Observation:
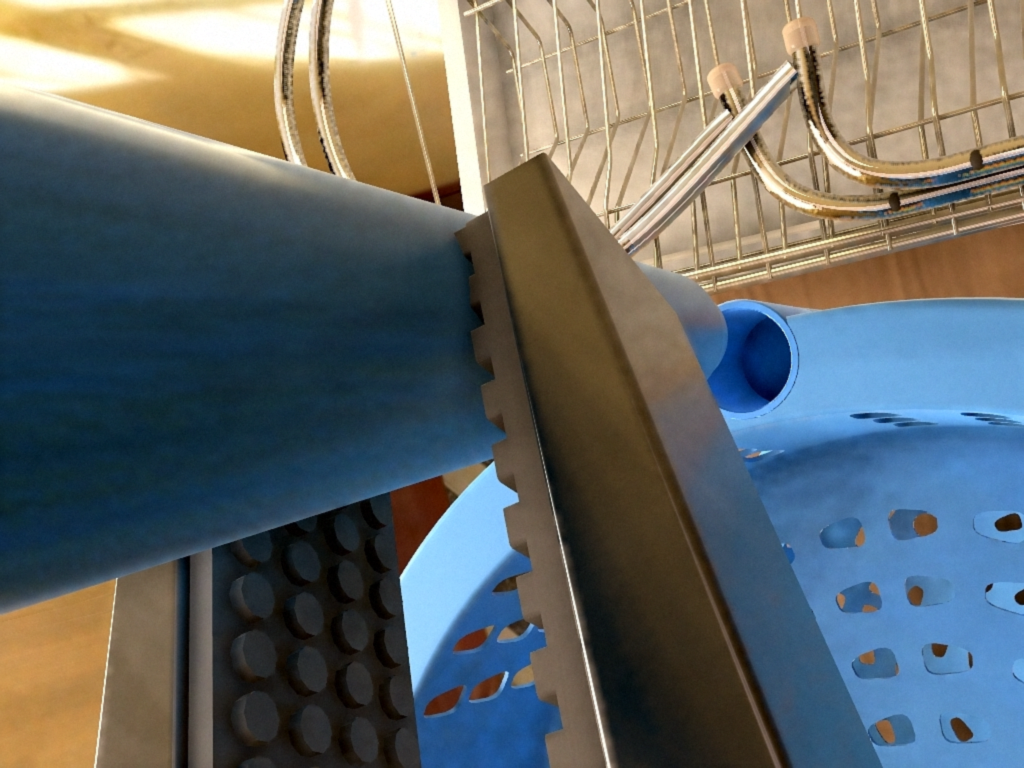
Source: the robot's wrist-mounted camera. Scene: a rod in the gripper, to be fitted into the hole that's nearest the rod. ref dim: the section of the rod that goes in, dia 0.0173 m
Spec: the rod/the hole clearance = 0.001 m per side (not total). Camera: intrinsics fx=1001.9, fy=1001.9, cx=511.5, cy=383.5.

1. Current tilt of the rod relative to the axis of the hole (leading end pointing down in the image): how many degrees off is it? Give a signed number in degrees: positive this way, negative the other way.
-1

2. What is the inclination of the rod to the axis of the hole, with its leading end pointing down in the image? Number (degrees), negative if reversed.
-1

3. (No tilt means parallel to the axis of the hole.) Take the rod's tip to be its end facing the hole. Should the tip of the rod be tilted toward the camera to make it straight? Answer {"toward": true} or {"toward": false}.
{"toward": true}

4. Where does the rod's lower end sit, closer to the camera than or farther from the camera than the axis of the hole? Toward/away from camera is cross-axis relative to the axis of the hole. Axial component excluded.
Farther

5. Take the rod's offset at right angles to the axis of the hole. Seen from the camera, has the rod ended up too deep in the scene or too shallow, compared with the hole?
Too deep

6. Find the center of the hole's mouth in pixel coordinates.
[739, 360]

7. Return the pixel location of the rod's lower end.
[679, 336]

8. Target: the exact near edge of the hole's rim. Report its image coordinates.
[791, 360]

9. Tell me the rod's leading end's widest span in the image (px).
97

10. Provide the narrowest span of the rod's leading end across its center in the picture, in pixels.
96

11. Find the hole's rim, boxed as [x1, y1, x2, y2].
[691, 308, 790, 411]

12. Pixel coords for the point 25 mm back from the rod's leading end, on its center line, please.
[647, 337]

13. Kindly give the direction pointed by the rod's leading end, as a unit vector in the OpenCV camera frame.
[0.36, -0.05, 0.93]

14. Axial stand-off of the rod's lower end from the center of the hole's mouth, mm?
16.7 mm

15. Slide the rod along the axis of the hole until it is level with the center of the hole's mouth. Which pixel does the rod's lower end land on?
[715, 337]
